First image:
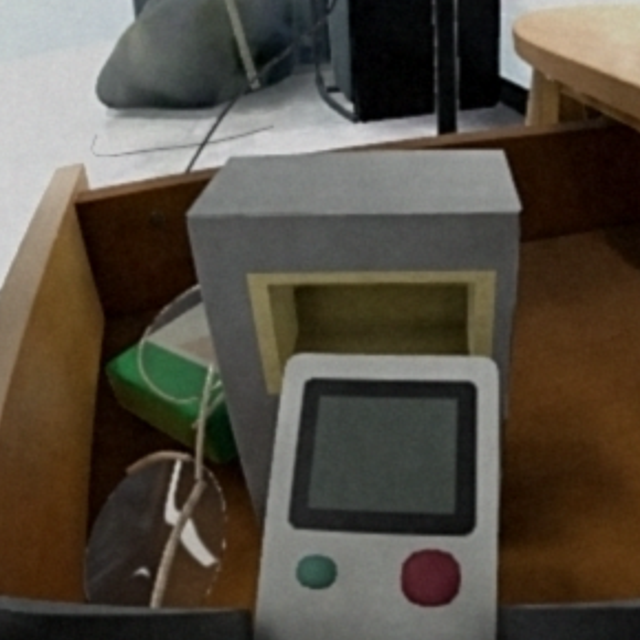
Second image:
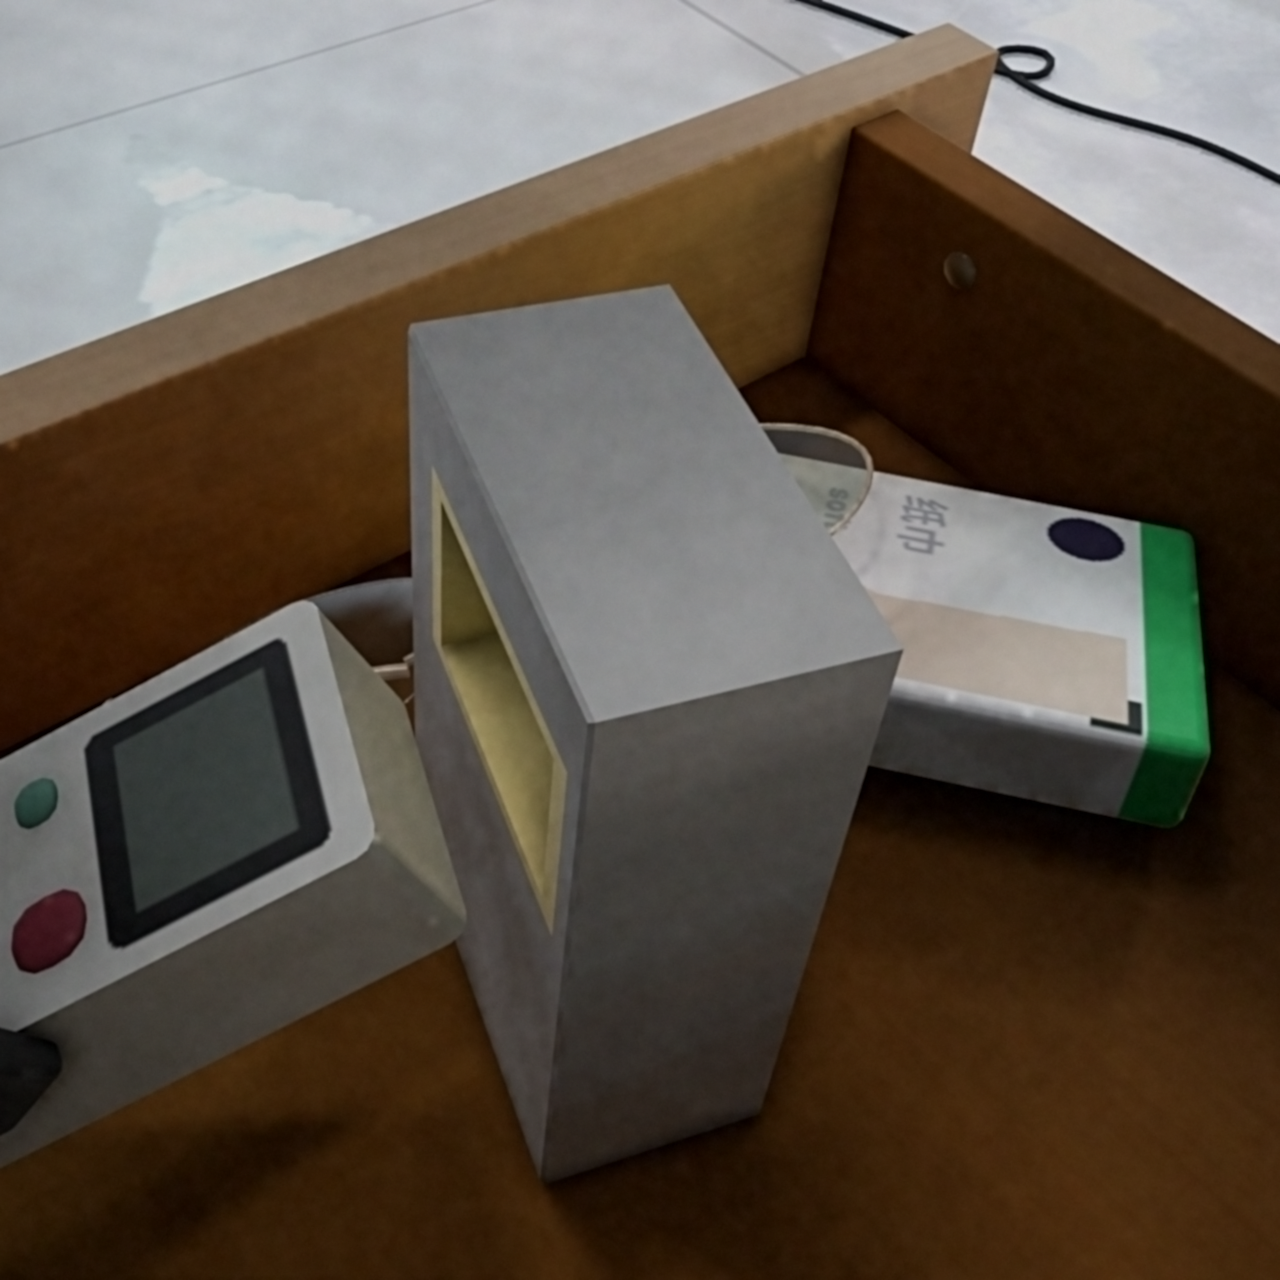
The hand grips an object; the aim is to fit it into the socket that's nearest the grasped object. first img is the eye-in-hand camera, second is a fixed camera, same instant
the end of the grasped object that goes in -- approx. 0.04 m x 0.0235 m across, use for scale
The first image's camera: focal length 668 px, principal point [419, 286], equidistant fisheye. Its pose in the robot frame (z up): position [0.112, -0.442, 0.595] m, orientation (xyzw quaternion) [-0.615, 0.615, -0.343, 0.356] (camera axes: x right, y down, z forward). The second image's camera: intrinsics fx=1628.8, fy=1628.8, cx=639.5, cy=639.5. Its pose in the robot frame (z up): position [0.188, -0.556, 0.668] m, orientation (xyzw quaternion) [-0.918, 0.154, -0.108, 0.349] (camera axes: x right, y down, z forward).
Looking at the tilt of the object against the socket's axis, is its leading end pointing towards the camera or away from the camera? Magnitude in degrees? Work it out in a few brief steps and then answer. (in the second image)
If it were straight, the object would be seen about 82° from end-on
It's seen about 104° from end-on
Its tail end leans 104 - 82 = 22° away from the camera, so its leading end points towards the camera
=> Towards, 22 degrees
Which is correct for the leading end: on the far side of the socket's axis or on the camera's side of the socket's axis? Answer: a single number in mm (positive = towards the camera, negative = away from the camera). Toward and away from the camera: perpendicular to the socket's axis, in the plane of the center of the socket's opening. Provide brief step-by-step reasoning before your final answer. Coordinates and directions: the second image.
The second image: leading end at [391, 759], socket at [490, 696]
The first image: leading end at [396, 381], socket at [373, 337]
Let g be the gap along the axis, d the offset away from the second image's camera, and s the offset downward in the second image
s ≈ 4.8 mm
In the second image it looks 13.5 mm out along the axis: 0.98 g + 0.21 d = 13.5
In the first image it looks 8.4 mm out along the axis: 0.58 g + 0.71 d + 0.4 s = 8.4
Solving: g = 14.3 mm, d = -2.6 mm
=> 2.6
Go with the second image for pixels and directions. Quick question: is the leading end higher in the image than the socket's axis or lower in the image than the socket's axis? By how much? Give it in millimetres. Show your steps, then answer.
Leading end at [391, 759], socket at [490, 696]
Gap along the axis ≈ 14.5 mm
Pushed straight in, it lands at [504, 732]
Its miss has a component of 38.6 px down in the image
Scale that way ≈ 7.96 px/mm
Offset = 38.6 / 7.96 = 4.8 mm
=> Lower, 4.8 mm
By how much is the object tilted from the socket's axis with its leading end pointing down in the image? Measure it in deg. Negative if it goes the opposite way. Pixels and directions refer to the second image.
-14
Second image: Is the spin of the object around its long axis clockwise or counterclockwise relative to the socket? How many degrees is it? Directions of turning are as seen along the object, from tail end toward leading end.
Counterclockwise, 1 degree
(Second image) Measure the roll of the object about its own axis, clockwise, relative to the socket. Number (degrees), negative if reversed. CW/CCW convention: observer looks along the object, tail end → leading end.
-1
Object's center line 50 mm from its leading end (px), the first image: [380, 632]
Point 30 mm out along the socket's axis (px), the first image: [362, 430]
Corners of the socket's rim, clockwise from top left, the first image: [266, 283], [475, 281], [472, 385], [283, 385]
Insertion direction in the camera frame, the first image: [0.01, -0.51, 0.86]
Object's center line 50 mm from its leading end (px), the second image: [41, 941]
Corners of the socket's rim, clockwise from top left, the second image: [441, 500], [553, 759], [542, 898], [441, 645]
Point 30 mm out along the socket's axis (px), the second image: [253, 750]
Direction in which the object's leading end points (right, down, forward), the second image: [0.88, -0.46, -0.08]
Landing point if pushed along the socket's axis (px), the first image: [398, 340]
